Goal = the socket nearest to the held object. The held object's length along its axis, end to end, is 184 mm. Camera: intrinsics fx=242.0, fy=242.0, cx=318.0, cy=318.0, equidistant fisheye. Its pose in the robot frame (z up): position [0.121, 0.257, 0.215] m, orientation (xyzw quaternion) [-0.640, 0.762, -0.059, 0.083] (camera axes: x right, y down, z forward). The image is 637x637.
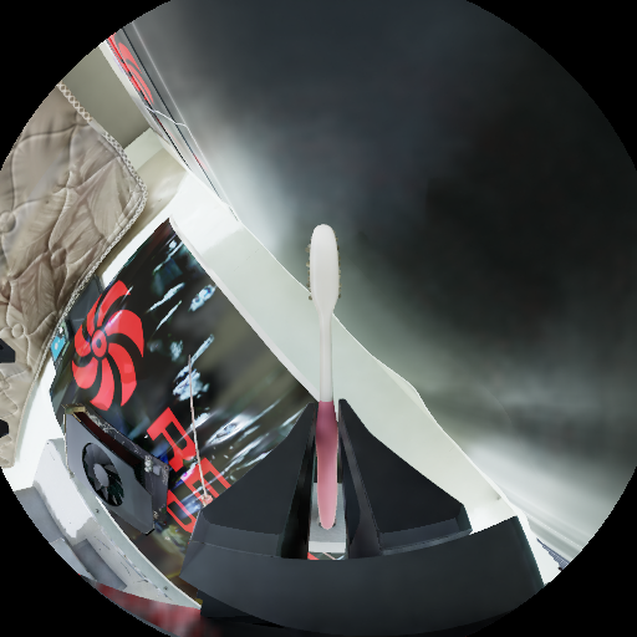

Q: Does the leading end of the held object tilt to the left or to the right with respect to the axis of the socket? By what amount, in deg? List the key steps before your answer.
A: Leading end at (327, 527)
50 mm back along its center line: (327, 486)
If it were straight, that would be at (326, 490)
The difference has a component of 0.3 px to the right
At about 1.78 px/mm, that's 0.3 / 1.78 = 0.2 mm
Its back end leans asin(0.2 / 50) = 0° that way
So: 0 degrees

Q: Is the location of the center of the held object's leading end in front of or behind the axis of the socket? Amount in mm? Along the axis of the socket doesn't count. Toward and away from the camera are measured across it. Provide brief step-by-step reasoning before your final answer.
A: Leading end at (327, 527), socket at (326, 520)
Gap along the axis ≈ 1.4 mm
Pushed straight in, it lands at (327, 528)
Its miss has a component of 7.8 px toward the viewer
Scale that way ≈ 1.11 px/mm
Offset = 7.8 / 1.11 = 7.0 mm
So: 7.0 mm in front

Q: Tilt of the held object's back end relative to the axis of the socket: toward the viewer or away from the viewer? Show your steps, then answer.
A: Leading end at (327, 527)
50 mm back along its center line: (327, 486)
If it were straight, that would be at (326, 490)
The difference has a component of 3.5 px away from the viewer
At about 1.32 px/mm, that's 3.5 / 1.32 = 2.7 mm
Its back end leans asin(2.7 / 50) = 3° that way, so its leading end points toward the viewer
So: Away

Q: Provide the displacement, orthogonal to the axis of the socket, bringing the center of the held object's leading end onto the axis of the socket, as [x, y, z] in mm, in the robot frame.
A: [2.9, 0.0, -6.4]

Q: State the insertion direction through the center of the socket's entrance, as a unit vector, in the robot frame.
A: [-0.90, 0.14, -0.42]
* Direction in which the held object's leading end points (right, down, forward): [0.02, 0.98, 0.18]
